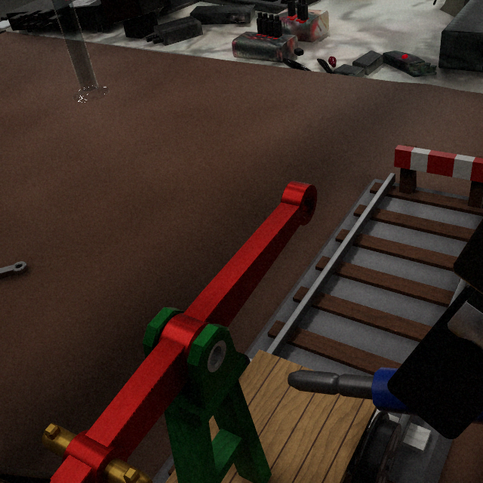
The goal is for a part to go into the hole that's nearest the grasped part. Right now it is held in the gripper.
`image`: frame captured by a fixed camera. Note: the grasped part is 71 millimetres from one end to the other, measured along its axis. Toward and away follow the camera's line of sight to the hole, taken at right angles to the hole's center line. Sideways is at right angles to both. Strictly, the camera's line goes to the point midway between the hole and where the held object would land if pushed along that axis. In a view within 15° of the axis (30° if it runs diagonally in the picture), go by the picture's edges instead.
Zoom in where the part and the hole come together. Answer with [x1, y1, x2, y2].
[160, 273, 370, 483]
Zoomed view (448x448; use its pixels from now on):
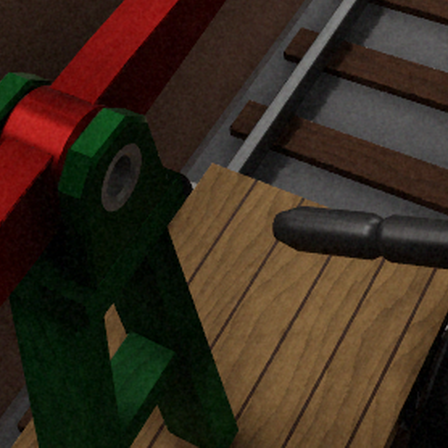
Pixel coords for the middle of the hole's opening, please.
(121, 177)
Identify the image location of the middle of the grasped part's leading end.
(279, 226)
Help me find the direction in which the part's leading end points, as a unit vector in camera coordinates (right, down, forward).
[-0.81, 0.05, 0.59]
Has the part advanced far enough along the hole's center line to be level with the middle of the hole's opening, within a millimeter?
no
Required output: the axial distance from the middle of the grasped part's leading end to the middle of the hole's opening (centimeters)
2.9 cm
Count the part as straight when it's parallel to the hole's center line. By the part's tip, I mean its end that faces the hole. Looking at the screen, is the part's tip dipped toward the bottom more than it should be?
Yes
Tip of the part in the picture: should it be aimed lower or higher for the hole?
higher
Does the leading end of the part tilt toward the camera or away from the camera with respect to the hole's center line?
away
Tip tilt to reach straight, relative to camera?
13° toward the camera.
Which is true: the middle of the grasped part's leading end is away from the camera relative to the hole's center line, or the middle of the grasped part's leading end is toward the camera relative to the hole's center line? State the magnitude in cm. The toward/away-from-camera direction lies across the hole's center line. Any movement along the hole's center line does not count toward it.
0.0 cm
